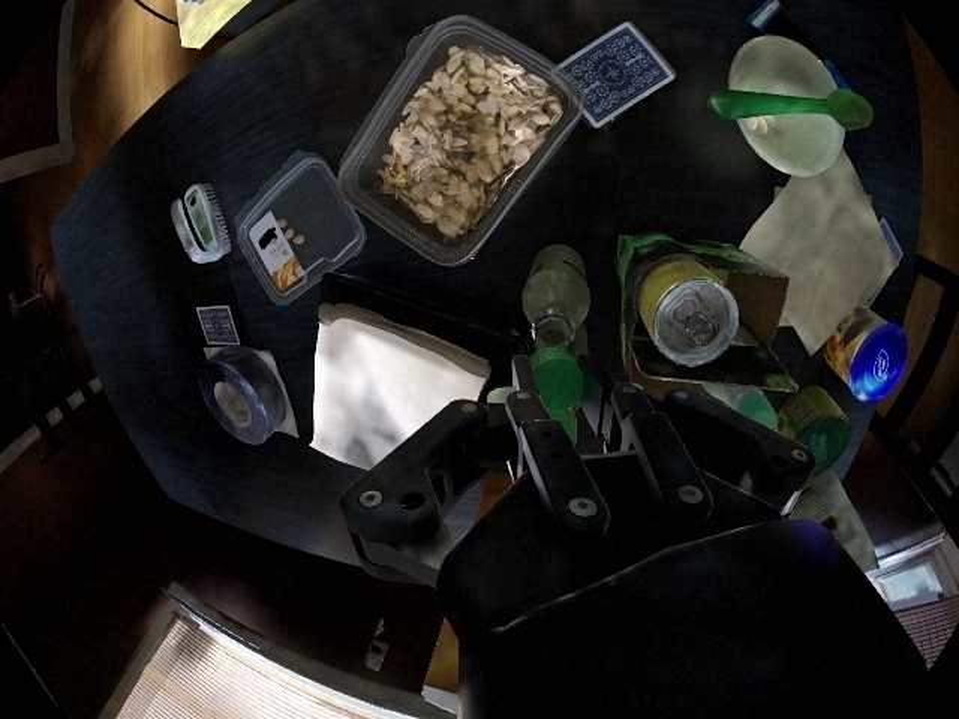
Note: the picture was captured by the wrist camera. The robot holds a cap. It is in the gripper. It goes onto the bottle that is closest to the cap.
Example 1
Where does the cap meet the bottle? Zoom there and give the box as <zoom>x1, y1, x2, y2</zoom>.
<zoom>490, 280, 640, 430</zoom>
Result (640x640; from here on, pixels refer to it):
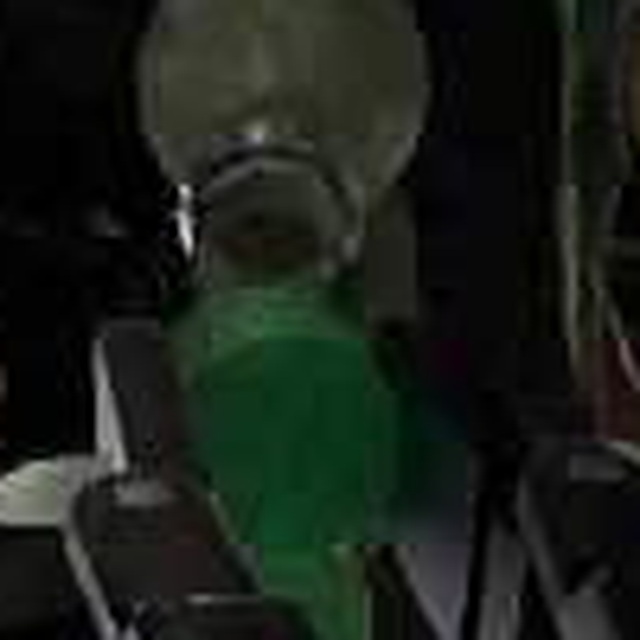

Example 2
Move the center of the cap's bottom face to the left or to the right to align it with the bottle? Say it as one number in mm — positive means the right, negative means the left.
-0.3

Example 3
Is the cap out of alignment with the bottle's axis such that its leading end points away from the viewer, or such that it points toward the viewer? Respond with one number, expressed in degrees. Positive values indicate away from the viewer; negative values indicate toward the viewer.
11

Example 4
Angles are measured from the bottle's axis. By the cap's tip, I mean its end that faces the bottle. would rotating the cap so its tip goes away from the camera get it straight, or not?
no

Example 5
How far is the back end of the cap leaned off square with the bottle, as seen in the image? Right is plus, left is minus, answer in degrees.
13°

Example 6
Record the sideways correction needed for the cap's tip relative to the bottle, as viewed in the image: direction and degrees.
Right, 13°
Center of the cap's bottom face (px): (254, 395)
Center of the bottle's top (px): (265, 270)
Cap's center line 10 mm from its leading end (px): (271, 427)
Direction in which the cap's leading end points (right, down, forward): [-0.01, -0.31, 0.95]
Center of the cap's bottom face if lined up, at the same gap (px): (252, 392)
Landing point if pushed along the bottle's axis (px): (266, 273)
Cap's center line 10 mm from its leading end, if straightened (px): (249, 443)
